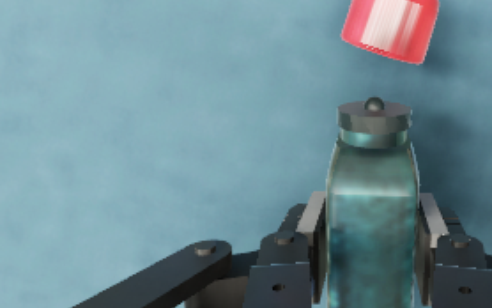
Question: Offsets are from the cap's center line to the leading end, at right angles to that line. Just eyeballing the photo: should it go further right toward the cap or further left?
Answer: It should go further left.
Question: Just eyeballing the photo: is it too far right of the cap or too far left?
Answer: It's too far right.
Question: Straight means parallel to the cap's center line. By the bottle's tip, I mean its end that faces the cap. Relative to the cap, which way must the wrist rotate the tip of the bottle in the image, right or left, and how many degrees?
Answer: Right, 16 degrees
